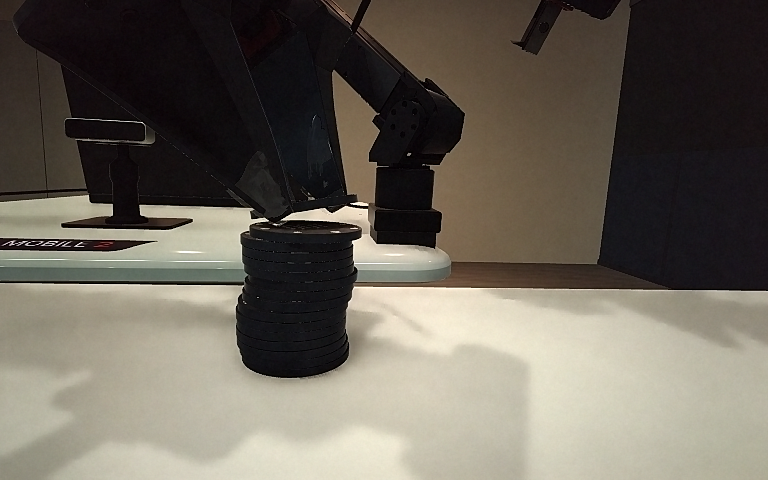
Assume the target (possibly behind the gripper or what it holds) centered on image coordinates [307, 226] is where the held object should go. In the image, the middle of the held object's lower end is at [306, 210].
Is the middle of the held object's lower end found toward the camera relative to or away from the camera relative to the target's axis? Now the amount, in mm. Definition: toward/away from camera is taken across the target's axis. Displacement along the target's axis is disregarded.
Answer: Unclear from this view: probably between 2.0 mm toward and 10.0 mm away. I'd look again from closer, or from another side.

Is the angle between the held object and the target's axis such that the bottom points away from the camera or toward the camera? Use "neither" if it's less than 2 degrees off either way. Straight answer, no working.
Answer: toward

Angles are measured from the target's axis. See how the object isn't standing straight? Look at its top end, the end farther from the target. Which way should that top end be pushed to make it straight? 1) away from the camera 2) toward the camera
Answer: 2

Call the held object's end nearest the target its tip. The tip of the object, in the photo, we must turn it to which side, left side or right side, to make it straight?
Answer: left

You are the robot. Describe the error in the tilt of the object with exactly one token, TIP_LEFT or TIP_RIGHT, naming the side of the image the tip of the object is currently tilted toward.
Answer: TIP_RIGHT

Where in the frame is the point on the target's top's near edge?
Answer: [307, 233]

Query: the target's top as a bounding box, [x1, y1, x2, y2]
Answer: [249, 220, 362, 233]

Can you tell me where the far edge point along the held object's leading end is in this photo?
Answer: [306, 210]

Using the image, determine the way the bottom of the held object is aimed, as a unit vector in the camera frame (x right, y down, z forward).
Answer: [0.16, 0.98, 0.10]

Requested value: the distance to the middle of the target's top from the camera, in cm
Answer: 14.5 cm

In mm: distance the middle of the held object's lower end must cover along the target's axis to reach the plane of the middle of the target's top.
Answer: 4.9 mm

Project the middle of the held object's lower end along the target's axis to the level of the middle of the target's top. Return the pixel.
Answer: [305, 224]
